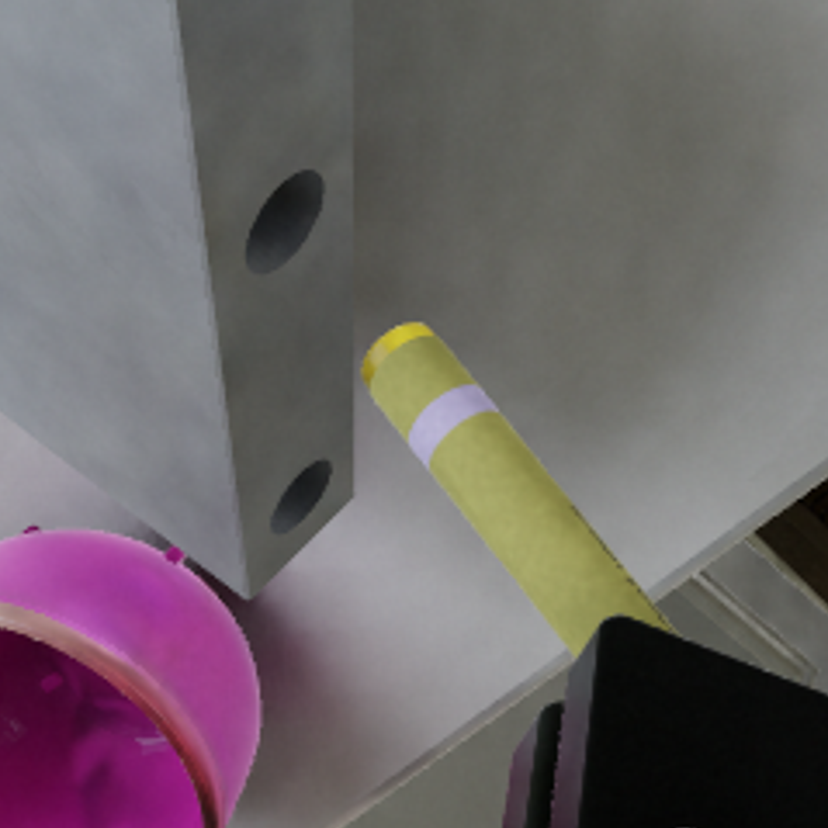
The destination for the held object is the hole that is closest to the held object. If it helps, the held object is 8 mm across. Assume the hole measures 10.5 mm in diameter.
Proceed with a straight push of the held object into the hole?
No. Swing the held object's rear end 14° toward the top of the picture and 10° to the far side, pivoting on its leading end. Shift the held object 3.5 mm toward the top of the picture and 2.1 mm to the near side. Then slide it straight in.
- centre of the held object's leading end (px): (394, 352)
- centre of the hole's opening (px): (285, 223)
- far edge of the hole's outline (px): (306, 239)
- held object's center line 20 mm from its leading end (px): (526, 519)
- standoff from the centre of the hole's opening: 14.0 mm
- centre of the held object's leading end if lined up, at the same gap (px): (410, 313)
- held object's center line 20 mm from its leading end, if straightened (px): (575, 484)
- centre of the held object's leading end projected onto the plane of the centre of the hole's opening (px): (271, 263)
